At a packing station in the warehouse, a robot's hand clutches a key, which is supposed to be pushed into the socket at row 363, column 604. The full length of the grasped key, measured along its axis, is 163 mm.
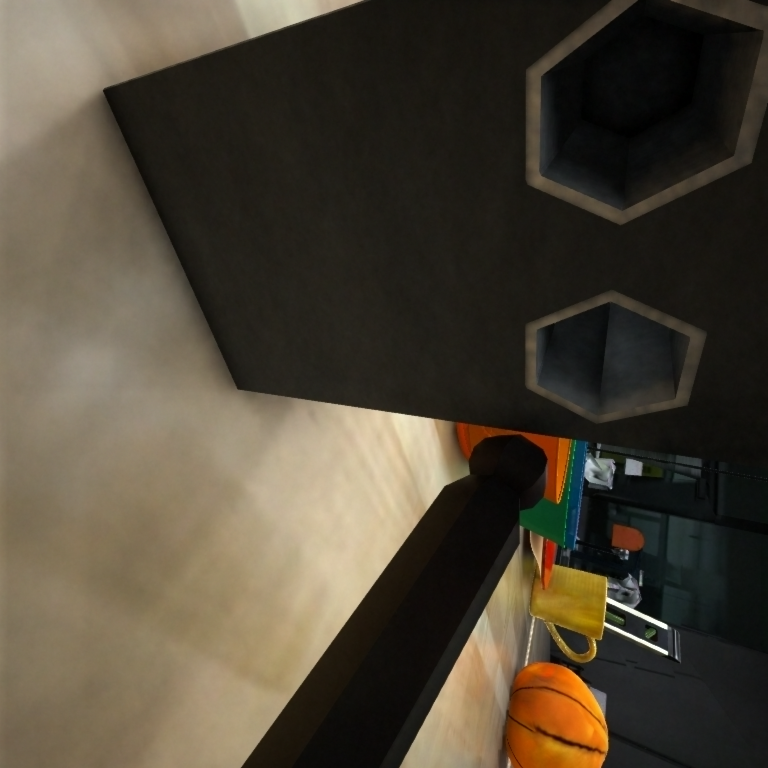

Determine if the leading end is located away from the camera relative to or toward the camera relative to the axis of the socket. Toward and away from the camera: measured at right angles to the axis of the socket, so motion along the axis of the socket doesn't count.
away
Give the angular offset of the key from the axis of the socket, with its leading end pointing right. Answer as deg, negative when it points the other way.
12
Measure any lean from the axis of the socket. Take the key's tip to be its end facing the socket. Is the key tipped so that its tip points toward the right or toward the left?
Its tip points toward the right.
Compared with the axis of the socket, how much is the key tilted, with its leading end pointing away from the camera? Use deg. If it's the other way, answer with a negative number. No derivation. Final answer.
-5
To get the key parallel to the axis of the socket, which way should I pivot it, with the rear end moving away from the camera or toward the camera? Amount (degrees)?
toward, 5°
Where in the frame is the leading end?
(521, 449)
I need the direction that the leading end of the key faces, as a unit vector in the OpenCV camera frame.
[0.60, -0.57, 0.56]
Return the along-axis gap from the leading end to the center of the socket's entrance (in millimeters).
3 mm
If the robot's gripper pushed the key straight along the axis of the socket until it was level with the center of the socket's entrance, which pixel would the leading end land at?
(525, 434)
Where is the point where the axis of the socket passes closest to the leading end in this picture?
(602, 378)
